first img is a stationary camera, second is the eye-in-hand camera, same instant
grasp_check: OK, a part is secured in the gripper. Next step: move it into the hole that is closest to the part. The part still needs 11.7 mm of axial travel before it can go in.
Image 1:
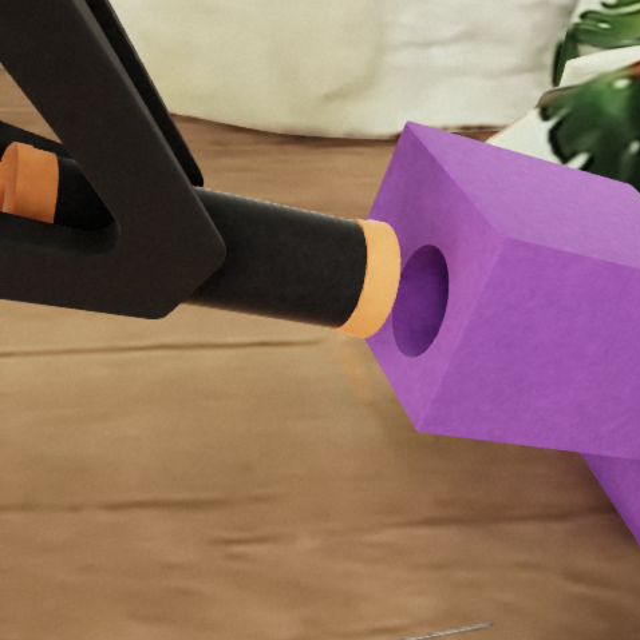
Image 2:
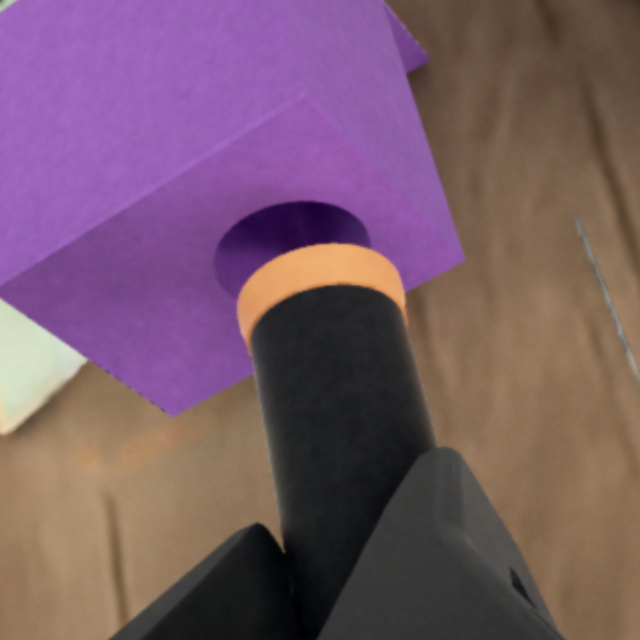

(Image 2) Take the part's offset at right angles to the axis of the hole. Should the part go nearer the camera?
No
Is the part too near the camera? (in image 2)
Yes
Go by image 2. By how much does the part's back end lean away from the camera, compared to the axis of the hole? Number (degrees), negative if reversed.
1
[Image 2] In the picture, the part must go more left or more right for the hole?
More left
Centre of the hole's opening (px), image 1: [419, 300]
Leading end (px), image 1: [374, 280]
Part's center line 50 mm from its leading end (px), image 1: [51, 219]
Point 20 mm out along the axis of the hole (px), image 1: [311, 279]
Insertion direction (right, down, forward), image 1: [0.83, 0.16, 0.53]
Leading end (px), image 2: [318, 296]
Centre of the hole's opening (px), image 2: [292, 257]
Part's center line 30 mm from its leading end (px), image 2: [369, 525]
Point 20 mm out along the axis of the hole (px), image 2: [318, 386]
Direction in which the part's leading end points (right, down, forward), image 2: [-0.12, -0.73, 0.67]
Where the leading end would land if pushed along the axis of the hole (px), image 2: [303, 223]
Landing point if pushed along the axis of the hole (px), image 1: [437, 293]
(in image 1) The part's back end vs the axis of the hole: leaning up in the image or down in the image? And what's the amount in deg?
Down, 1°
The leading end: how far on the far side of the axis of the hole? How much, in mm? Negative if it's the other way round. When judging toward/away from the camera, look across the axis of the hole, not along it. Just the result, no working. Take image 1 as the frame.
-5.7
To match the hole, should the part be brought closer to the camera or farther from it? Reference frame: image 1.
Farther
